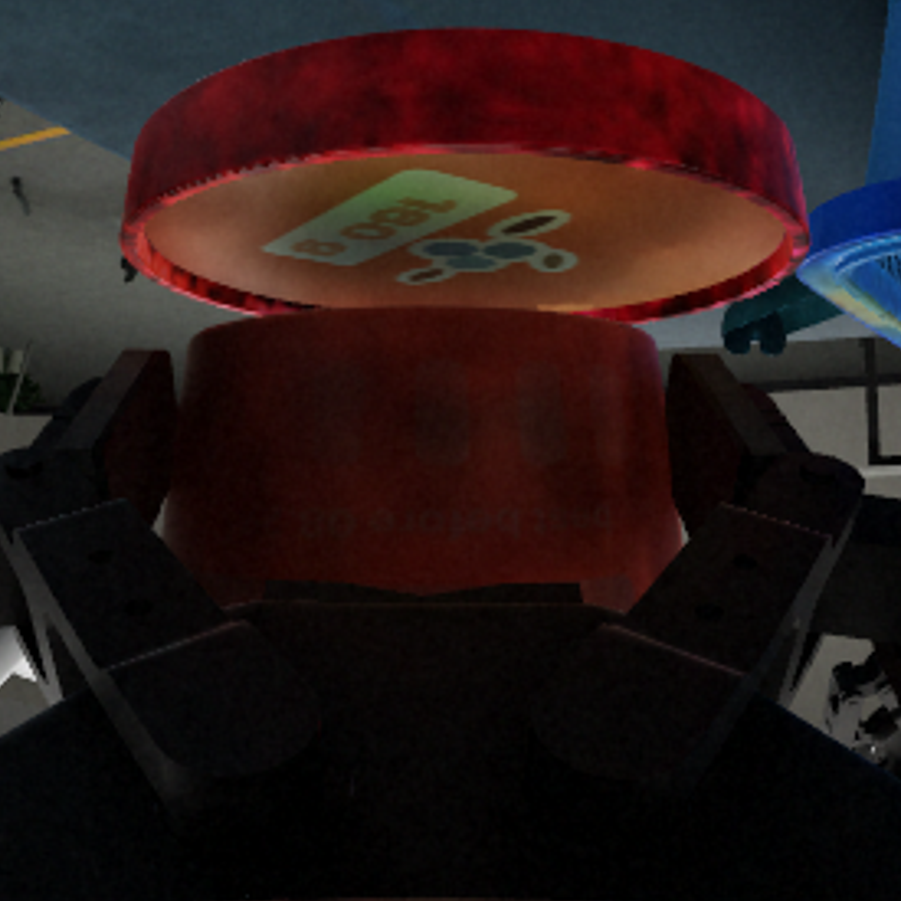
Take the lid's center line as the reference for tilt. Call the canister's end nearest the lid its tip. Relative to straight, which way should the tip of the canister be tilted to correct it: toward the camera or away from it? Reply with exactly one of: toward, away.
away
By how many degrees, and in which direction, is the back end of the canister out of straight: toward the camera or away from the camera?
1.8°, away from the camera
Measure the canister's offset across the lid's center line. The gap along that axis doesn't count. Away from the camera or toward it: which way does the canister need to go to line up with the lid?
toward
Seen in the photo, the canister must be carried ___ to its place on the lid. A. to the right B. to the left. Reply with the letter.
A
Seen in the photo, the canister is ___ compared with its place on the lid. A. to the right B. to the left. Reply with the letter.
B
